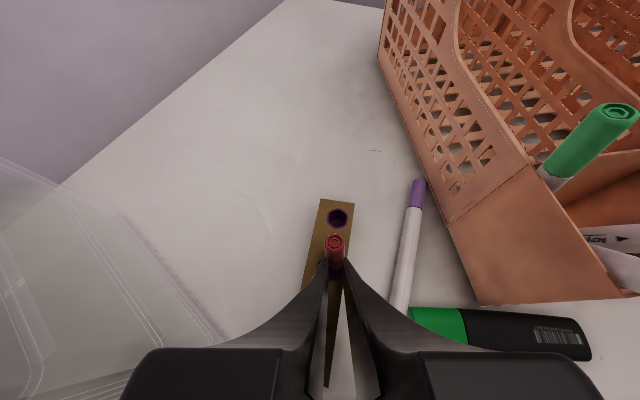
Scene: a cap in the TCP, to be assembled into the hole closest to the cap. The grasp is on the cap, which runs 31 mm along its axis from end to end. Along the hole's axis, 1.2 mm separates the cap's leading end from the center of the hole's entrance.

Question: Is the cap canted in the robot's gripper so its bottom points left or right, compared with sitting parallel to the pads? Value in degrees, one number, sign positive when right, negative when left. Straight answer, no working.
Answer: 0.7

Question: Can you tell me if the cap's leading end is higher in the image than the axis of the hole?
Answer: Yes

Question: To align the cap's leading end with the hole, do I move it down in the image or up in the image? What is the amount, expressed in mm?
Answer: 5.3 mm down

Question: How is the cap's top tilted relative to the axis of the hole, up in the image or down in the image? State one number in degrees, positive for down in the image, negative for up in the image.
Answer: -7.9

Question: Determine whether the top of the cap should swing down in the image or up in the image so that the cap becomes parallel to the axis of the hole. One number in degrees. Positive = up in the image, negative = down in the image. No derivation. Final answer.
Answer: -7.9
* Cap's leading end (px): (335, 261)
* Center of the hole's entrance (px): (328, 269)
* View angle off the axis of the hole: 10.1°
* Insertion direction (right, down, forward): [0.06, 0.46, 0.88]
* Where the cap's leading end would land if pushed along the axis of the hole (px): (335, 261)
